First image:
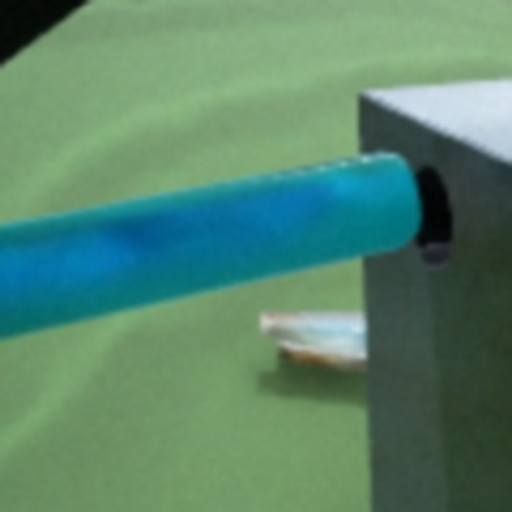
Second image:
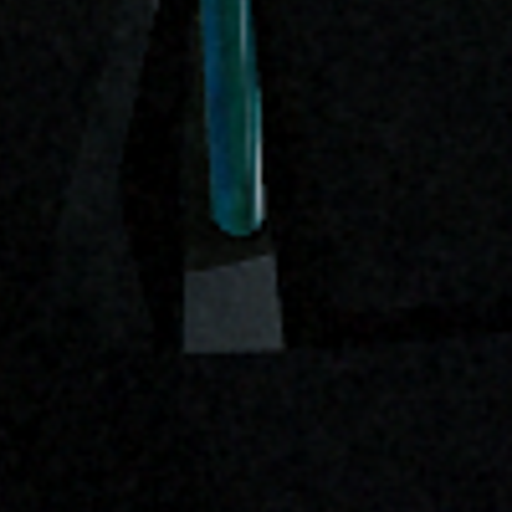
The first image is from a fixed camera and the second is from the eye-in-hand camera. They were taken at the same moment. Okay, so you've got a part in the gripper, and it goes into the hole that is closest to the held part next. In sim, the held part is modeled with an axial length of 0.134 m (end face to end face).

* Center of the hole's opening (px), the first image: (431, 218)
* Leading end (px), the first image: (405, 197)
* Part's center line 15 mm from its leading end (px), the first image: (221, 236)
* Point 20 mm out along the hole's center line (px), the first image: (188, 253)
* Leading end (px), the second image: (237, 219)
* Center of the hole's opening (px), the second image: (240, 220)
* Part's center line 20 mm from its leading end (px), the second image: (232, 98)
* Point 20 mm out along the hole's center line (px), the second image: (233, 111)
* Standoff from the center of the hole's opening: 0.0027 m
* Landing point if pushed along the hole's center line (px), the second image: (238, 233)
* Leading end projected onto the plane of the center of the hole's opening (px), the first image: (436, 193)
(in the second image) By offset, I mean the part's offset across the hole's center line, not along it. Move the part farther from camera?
Yes
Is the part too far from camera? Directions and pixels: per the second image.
No
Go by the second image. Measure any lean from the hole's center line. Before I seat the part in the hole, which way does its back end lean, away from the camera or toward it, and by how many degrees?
Away from the camera, by 5 degrees.
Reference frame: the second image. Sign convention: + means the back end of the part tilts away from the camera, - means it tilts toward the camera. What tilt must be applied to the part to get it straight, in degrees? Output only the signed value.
-5
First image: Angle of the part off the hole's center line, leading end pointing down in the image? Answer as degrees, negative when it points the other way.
-4
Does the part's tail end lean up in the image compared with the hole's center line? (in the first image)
No
